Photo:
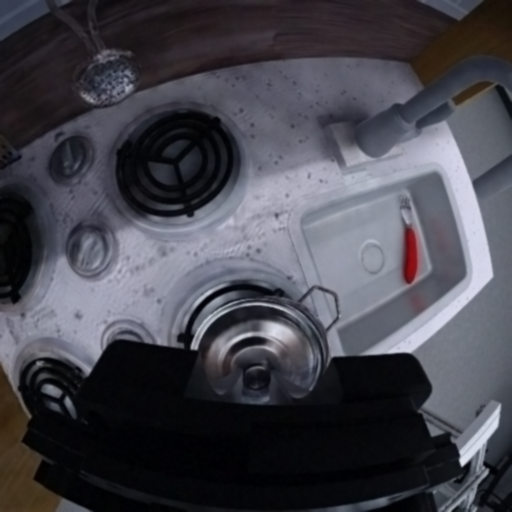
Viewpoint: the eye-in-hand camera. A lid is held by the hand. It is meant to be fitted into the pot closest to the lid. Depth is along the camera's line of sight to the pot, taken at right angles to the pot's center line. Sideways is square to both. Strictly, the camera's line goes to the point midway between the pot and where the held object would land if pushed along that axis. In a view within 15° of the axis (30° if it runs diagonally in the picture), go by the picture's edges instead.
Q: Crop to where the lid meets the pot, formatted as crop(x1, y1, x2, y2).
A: crop(90, 232, 370, 512)
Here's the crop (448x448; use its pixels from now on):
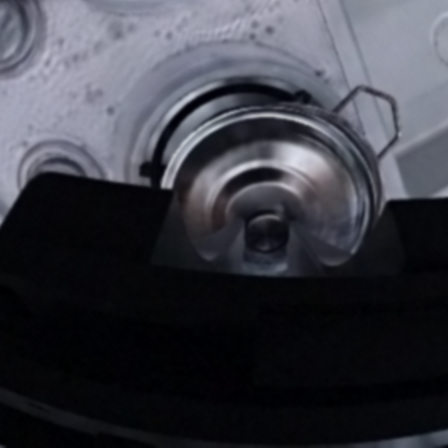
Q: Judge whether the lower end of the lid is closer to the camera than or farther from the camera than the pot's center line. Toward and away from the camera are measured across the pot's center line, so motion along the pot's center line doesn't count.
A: Closer
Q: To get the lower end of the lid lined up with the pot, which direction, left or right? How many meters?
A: 0.007 m right
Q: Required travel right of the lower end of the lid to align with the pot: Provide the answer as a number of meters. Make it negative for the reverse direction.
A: 0.007
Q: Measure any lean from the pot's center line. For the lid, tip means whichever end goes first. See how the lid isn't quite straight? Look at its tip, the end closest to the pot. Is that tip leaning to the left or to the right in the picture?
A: Right
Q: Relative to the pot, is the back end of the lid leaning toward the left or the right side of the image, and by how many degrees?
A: Toward the left side, 10 degrees
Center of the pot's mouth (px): (285, 211)
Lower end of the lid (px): (267, 211)
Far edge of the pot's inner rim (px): (327, 282)
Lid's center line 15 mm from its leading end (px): (266, 226)
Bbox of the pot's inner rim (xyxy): [177, 108, 380, 297]
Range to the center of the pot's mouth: 19.0 cm
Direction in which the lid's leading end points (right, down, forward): [0.02, 0.03, 1.00]
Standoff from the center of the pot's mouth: 0.012 m
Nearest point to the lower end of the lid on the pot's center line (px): (291, 221)
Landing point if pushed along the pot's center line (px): (262, 202)
